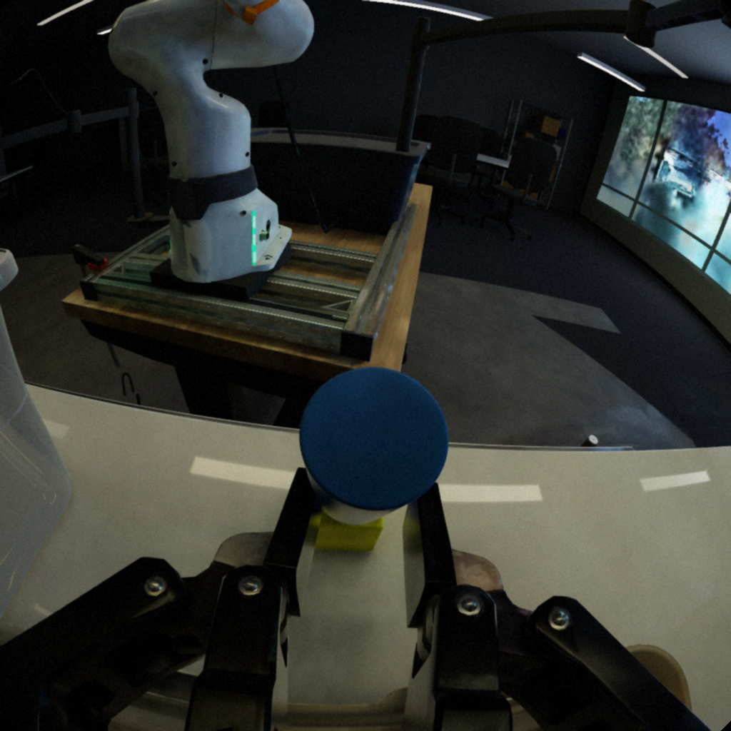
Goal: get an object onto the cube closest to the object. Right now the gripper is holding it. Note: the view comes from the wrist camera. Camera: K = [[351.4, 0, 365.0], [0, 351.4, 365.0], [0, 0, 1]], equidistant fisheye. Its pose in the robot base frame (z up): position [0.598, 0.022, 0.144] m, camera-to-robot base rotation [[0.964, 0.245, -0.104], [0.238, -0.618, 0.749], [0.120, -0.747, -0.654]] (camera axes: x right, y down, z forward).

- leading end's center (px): [355, 483]
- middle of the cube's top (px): [344, 492]
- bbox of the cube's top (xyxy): [303, 458, 384, 528]
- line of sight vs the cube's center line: 28°
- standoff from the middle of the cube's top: 6 mm
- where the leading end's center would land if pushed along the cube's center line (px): [353, 490]
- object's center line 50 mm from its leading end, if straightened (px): [374, 384]

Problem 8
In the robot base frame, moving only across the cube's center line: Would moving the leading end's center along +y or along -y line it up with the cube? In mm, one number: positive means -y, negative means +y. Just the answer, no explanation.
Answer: +2

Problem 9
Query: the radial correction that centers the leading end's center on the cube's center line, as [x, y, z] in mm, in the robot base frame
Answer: [-3.1, -1.8, 0.0]

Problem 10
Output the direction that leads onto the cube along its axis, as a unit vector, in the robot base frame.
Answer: [0.00, 0.00, -1.00]

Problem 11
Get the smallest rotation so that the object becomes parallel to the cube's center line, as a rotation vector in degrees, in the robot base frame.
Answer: [-20, -4, 0]

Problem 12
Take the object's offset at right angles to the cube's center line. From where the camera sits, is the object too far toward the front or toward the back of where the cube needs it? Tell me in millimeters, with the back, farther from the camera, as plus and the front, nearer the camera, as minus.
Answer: +1 mm

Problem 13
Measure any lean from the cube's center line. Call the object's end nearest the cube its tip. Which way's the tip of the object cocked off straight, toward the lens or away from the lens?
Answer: Away

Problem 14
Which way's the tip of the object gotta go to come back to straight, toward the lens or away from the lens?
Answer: Toward
